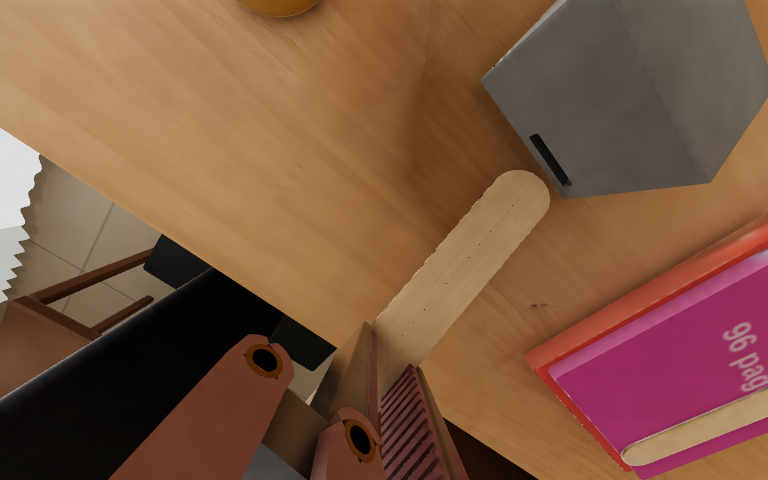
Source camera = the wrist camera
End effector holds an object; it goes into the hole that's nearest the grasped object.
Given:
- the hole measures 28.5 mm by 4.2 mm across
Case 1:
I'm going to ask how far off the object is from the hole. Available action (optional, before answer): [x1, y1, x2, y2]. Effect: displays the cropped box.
[340, 60, 640, 360]
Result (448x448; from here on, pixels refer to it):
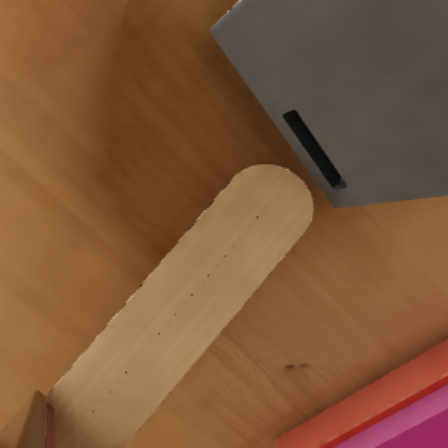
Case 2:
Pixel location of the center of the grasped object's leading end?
[293, 174]
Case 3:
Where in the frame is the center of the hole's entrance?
[315, 151]
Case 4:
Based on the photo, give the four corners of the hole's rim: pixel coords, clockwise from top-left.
[281, 114], [295, 108], [348, 187], [333, 190]
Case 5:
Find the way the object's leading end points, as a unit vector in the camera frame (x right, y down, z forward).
[0.66, -0.75, 0.04]
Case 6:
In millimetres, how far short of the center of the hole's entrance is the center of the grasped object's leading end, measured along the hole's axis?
3.4 mm
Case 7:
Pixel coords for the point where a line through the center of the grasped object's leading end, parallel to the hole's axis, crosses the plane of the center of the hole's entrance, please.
[300, 166]
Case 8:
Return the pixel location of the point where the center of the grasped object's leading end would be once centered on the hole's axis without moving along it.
[308, 159]
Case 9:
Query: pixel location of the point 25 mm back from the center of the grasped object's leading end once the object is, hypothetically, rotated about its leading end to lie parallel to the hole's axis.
[244, 233]
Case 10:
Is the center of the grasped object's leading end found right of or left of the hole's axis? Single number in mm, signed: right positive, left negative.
-0.6
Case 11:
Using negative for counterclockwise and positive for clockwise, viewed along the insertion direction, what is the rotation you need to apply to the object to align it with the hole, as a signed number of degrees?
+22°
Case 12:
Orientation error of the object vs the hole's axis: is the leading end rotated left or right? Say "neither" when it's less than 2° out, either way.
neither
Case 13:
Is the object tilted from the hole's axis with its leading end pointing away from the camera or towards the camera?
towards
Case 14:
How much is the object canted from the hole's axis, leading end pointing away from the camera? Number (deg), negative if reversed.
-6
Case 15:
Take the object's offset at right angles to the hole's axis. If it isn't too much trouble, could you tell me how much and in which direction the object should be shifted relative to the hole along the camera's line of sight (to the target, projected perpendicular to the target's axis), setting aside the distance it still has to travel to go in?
7.6 mm toward the camera
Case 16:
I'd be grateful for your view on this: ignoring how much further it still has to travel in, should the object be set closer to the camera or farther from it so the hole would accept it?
closer
